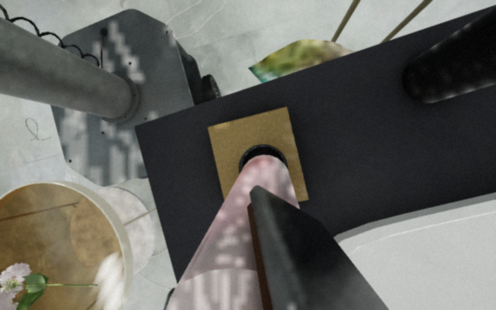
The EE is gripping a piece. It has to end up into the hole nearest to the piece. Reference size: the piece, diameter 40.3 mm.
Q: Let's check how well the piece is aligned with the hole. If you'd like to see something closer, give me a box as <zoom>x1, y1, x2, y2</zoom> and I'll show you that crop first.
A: <zoom>150, 70, 390, 310</zoom>
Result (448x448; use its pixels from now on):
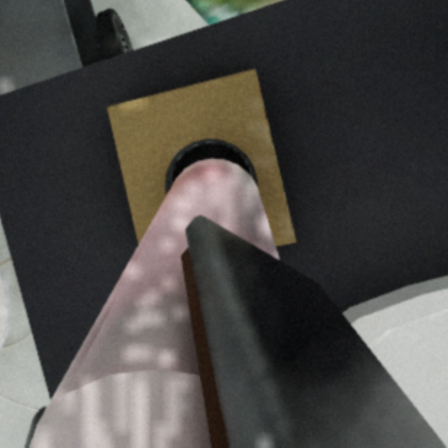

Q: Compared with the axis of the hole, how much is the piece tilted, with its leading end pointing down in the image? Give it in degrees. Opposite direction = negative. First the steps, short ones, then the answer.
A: Leading end at [214, 202]
50 mm back along its center line: [208, 256]
If it were straight, that would be at [211, 226]
The difference has a component of 30.7 px down in the image
At about 3.28 px/mm, that's 30.7 / 3.28 = 9.4 mm
Its tail end leans asin(9.4 / 50) = 11° that way, so its leading end points up in the image
Final answer: -11

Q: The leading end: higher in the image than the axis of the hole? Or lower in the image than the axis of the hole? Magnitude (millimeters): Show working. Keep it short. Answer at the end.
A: Leading end at [214, 202], hole at [210, 184]
Gap along the axis ≈ 9.5 mm
Pushed straight in, it lands at [214, 199]
Its miss has a component of 14.6 px down in the image
Scale that way ≈ 2.06 px/mm
Offset = 14.6 / 2.06 = 7.1 mm
Final answer: 7.1 mm lower

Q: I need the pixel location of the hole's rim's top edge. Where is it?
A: [210, 142]

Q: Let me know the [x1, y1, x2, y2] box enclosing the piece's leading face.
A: [170, 159, 259, 243]

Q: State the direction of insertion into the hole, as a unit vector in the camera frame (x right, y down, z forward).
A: [0.12, -0.01, 0.99]

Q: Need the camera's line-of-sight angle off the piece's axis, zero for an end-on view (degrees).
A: 19

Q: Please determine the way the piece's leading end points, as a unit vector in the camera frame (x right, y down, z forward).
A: [0.13, -0.20, 0.97]

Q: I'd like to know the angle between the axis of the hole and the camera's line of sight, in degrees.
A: 6
